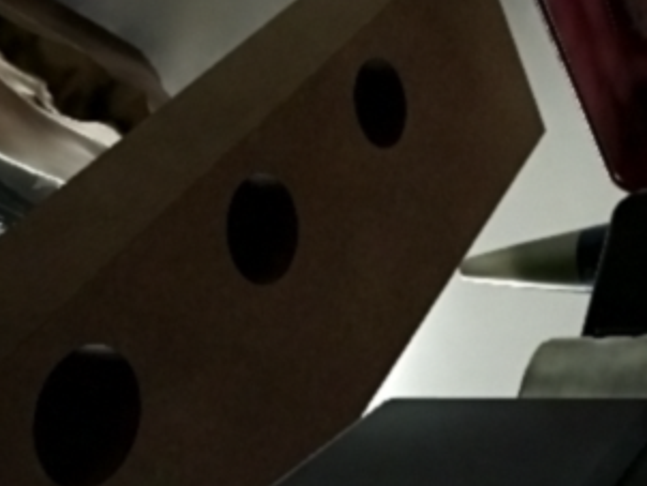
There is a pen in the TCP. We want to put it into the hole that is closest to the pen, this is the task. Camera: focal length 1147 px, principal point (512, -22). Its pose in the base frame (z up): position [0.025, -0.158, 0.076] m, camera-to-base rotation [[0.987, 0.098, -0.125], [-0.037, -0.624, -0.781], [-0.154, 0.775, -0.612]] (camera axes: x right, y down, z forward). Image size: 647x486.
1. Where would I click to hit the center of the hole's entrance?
(263, 228)
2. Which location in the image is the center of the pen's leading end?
(463, 269)
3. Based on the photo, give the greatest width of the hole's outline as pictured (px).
112 px
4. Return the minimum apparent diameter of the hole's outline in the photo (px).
72 px
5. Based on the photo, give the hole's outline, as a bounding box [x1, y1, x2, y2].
[226, 173, 298, 285]
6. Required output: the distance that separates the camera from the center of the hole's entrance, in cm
17.6 cm
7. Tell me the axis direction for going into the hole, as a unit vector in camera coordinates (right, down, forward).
[-0.88, 0.17, 0.44]
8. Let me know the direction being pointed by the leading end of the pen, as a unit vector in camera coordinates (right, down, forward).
[-0.88, 0.17, 0.44]
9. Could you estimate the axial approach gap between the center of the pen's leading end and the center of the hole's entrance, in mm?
30.3 mm
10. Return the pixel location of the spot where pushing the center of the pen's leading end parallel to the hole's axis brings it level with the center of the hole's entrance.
(286, 282)
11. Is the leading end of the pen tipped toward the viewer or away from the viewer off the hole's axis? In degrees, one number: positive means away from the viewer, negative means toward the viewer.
0
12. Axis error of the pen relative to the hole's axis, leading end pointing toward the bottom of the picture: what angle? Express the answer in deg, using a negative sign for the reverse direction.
0
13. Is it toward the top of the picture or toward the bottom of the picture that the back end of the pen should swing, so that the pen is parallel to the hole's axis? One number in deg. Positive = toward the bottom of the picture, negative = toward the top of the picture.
0
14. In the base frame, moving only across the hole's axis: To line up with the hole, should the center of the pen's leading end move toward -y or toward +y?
+y
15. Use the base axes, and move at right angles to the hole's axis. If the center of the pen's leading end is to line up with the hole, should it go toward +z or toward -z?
-z
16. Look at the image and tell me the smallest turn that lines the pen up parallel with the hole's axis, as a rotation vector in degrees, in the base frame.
[0, 0, 0]
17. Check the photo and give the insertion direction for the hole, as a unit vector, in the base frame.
[-0.91, -0.42, 0.00]
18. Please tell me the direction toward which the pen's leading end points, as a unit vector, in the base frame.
[-0.91, -0.42, 0.00]
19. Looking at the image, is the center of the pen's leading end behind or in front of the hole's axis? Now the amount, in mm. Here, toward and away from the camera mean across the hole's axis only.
behind, 4.8 mm
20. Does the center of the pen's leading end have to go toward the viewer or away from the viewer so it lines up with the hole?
toward
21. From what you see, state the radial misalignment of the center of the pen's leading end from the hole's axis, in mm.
9.3 mm
